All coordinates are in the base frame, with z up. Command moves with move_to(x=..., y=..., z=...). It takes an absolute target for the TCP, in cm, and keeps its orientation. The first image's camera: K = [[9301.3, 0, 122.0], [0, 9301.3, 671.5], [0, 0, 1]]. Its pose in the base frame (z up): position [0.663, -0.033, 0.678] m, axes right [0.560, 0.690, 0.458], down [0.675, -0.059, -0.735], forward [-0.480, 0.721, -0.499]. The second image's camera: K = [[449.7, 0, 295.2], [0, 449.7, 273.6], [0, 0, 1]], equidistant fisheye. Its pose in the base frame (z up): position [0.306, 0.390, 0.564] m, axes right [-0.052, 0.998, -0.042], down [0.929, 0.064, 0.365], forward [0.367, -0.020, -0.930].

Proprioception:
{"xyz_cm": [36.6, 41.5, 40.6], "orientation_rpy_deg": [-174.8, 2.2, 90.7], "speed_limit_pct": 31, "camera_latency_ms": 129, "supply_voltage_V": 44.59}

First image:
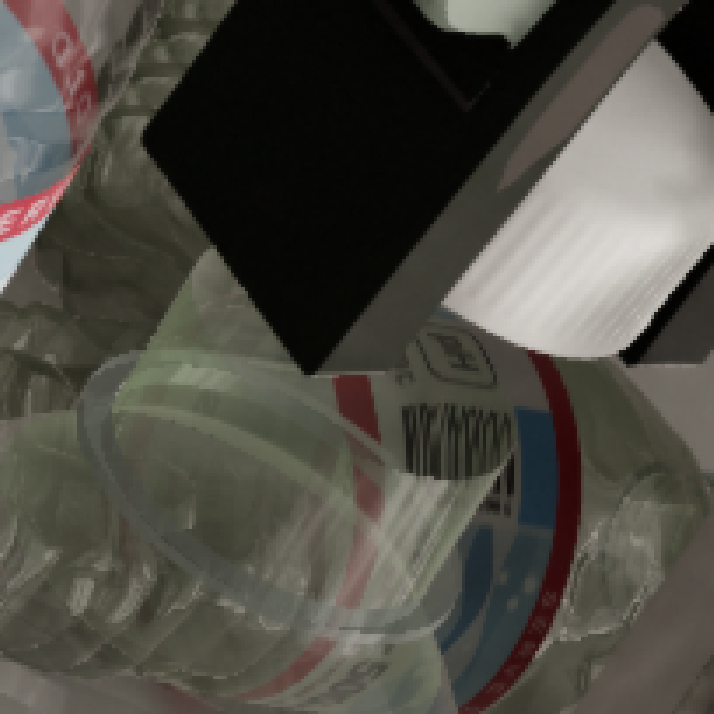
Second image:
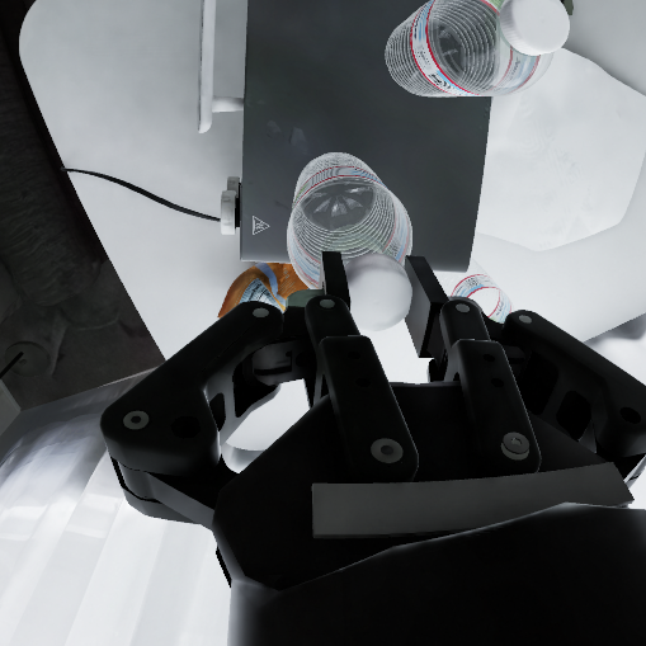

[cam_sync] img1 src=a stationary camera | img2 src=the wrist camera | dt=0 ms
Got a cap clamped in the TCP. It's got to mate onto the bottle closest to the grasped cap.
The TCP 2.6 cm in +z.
move_to(x=36.6, y=41.5, z=43.2)
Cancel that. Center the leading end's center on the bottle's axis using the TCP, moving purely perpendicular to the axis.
move_to(x=36.7, y=41.1, z=40.6)
